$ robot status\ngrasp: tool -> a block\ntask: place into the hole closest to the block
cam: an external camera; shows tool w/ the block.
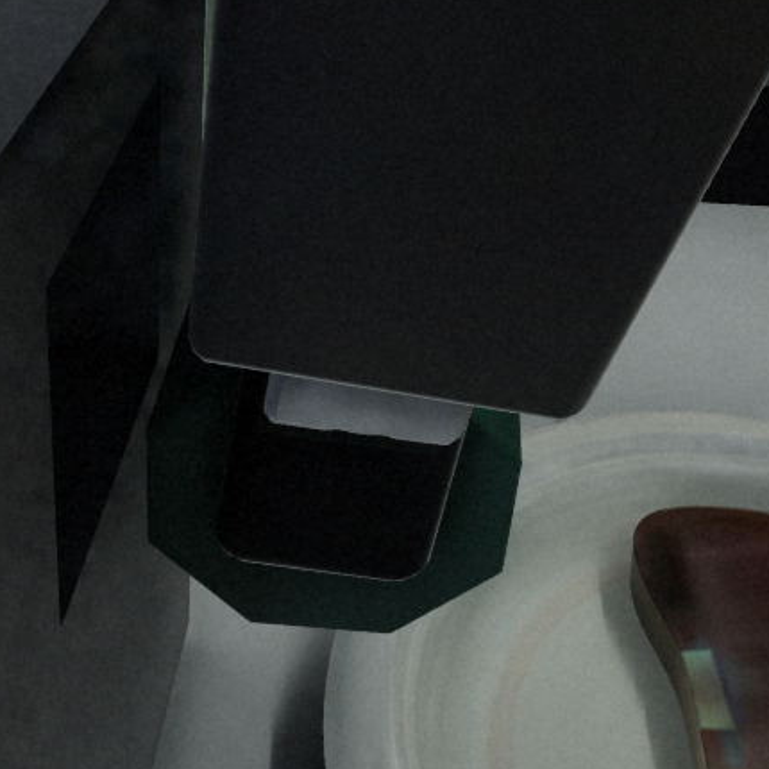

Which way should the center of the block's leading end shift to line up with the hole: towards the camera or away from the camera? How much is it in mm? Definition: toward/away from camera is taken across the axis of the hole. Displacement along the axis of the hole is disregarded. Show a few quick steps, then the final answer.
Leading end at [185, 365], hole at [114, 330]
Gap along the axis ≈ 4.4 mm
Pushed straight in, it lands at [147, 361]
Its miss has a component of 37.2 px away from the camera
Scale that way ≈ 1.77 px/mm
Offset = 37.2 / 1.77 = 21.0 mm
Final answer: towards, 21.0 mm
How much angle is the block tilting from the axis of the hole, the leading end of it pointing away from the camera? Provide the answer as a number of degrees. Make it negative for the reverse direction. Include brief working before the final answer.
If it were straight, the block would be seen about 82° from end-on
It's seen about 81° from end-on
Its tail end leans 82 - 81 = 1° towards the camera, so its leading end points away from the camera
Final answer: 1
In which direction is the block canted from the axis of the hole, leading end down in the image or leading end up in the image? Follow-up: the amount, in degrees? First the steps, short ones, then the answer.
Leading end at [185, 365]
10 mm back along its center line: [270, 373]
If it were straight, that would be at [270, 374]
The difference has a component of 0.8 px up in the image
At about 8.68 px/mm, that's 0.8 / 8.68 = 0.1 mm
Its tail end leans asin(0.1 / 10) = 1° that way, so its leading end points down in the image
Final answer: down, 1 degree
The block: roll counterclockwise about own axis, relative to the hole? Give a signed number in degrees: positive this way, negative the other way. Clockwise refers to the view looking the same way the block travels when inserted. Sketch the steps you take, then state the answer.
Across its leading end, its midline runs from [184, 426] to [185, 300]
Matched to the hole, that would run from [184, 427] to [185, 300]
So it's rolled about 1° counterclockwise
Final answer: 1
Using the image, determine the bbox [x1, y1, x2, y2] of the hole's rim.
[45, 70, 161, 630]
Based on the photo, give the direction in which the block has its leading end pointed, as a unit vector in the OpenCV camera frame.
[-0.99, -0.10, -0.05]
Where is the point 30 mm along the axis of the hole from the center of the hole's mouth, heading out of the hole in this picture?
[409, 360]
